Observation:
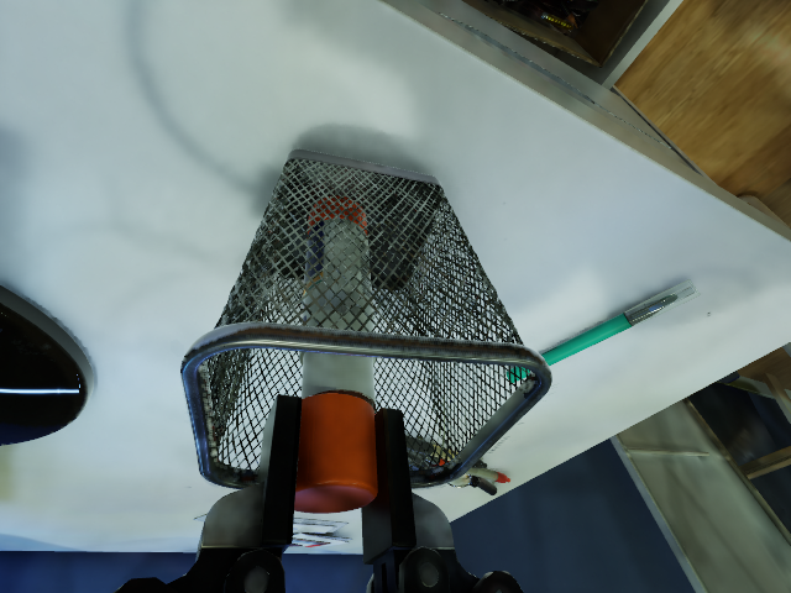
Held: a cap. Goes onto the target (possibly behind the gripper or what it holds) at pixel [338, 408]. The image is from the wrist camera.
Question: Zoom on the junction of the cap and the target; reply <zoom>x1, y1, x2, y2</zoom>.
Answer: <zoom>200, 340, 410, 550</zoom>
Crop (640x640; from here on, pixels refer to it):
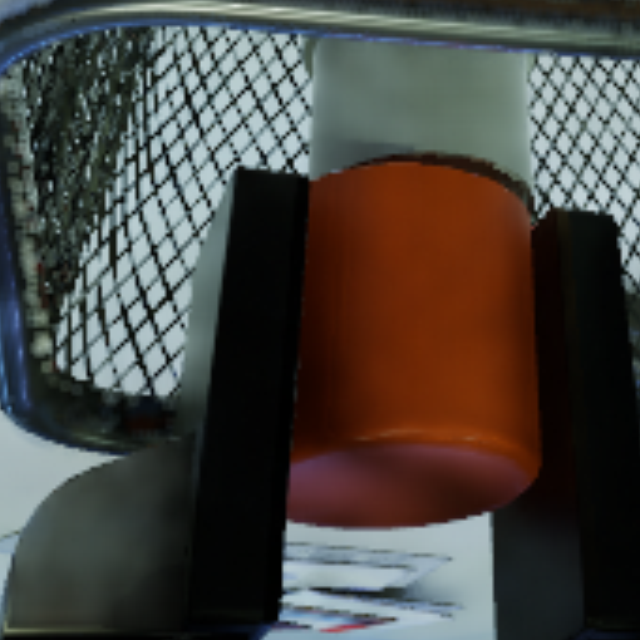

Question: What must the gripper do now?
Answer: Shift the cap 2 mm right and 2 mm away from the camera. Then push it straight on.
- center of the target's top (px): [421, 210]
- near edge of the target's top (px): [422, 151]
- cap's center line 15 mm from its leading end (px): [394, 375]
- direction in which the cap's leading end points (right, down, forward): [-0.08, -0.74, 0.66]
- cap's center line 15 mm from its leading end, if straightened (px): [395, 375]
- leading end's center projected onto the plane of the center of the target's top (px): [397, 201]
